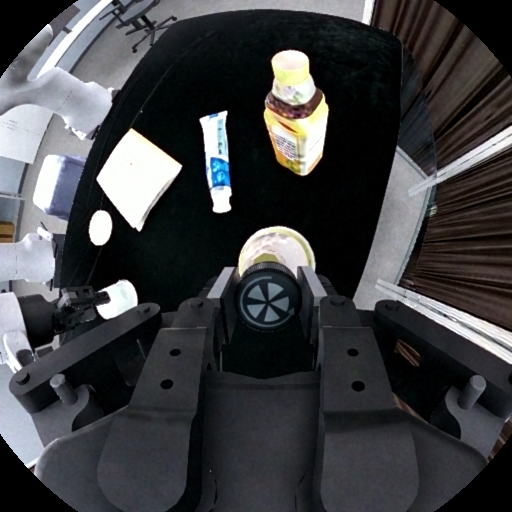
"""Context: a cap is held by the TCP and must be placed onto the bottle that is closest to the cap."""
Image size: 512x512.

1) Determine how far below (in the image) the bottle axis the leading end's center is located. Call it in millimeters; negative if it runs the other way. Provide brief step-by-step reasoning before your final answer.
Leading end at (268, 290), bottle at (264, 270)
Gap along the axis ≈ 20.9 mm
Pushed straight on, it lands at (273, 284)
Its miss has a component of 14.0 px down in the image
Scale that way ≈ 1.63 px/mm
Offset = 14.0 / 1.63 = 8.6 mm
So: 8.6

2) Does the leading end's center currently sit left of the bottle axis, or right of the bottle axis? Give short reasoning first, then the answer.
Leading end at (268, 290), bottle at (264, 270)
Gap along the axis ≈ 20.9 mm
Pushed straight on, it lands at (273, 284)
Its miss has a component of 9.2 px right
Scale that way ≈ 1.62 px/mm
Offset = 9.2 / 1.62 = 5.7 mm
So: Right

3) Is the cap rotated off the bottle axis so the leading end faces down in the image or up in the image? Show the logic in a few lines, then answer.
Leading end at (268, 290)
10 mm back along its center line: (268, 297)
If it were straight, that would be at (264, 294)
The difference has a component of 3.4 px down in the image
At about 2.08 px/mm, that's 3.4 / 2.08 = 1.6 mm
Its back end leans asin(1.6 / 10) = 9° that way, so its leading end points up in the image
So: Up

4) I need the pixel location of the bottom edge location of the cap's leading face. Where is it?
(267, 318)

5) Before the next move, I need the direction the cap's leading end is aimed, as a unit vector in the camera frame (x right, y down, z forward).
[0.06, -0.18, 0.98]
